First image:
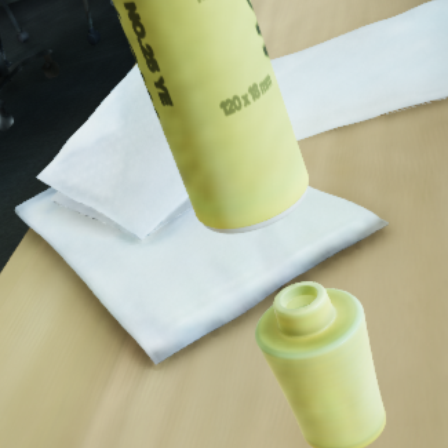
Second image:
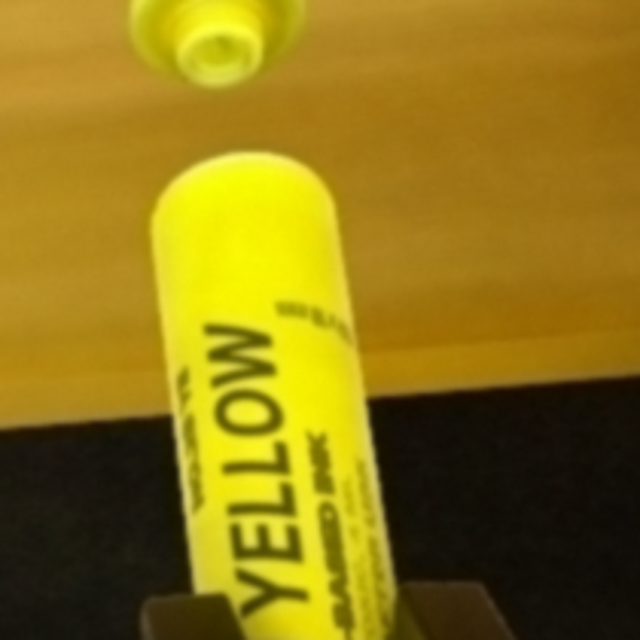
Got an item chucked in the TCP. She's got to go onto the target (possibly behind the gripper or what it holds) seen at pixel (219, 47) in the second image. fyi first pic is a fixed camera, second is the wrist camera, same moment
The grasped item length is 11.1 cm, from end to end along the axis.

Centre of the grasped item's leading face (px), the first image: [253, 202]
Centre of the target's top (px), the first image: [301, 305]
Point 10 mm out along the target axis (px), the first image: [284, 257]
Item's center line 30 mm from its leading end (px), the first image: [190, 26]
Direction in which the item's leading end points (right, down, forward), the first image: [0.39, 0.78, 0.49]
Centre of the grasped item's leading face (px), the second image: [240, 211]
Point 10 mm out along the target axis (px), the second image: [226, 116]
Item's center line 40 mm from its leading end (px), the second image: [289, 546]
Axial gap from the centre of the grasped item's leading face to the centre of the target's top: 21.5 mm
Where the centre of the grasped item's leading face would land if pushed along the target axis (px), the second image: [224, 58]
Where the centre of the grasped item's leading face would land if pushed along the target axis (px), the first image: [291, 308]

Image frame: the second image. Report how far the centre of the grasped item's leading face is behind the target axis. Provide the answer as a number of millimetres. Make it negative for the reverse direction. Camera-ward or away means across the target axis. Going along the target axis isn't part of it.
1.6

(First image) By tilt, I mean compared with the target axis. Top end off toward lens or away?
toward

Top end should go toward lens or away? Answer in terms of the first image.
away
